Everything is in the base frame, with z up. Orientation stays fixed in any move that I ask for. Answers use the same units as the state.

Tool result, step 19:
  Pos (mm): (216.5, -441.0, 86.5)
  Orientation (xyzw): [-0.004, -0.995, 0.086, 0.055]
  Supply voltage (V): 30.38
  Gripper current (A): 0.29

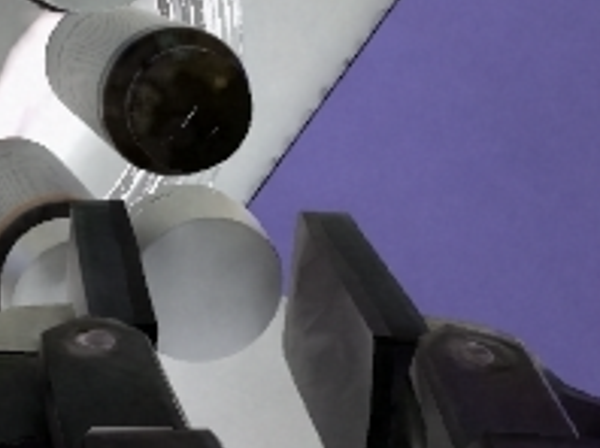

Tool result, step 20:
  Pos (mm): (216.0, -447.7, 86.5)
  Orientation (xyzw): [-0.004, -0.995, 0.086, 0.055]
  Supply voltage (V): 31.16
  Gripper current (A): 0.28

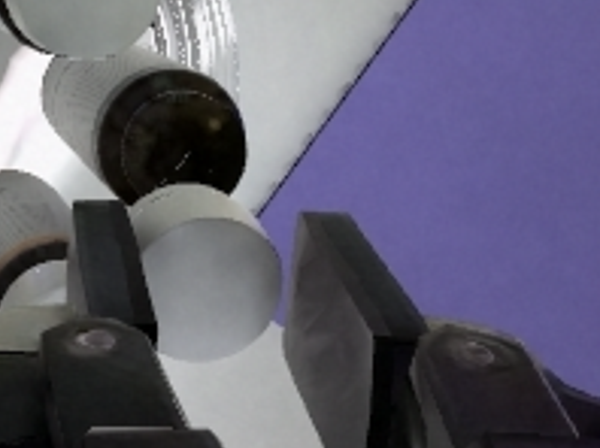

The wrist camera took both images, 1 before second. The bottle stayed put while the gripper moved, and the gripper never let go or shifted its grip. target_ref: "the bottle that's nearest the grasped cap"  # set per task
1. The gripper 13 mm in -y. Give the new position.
(216.0, -460.7, 86.5)
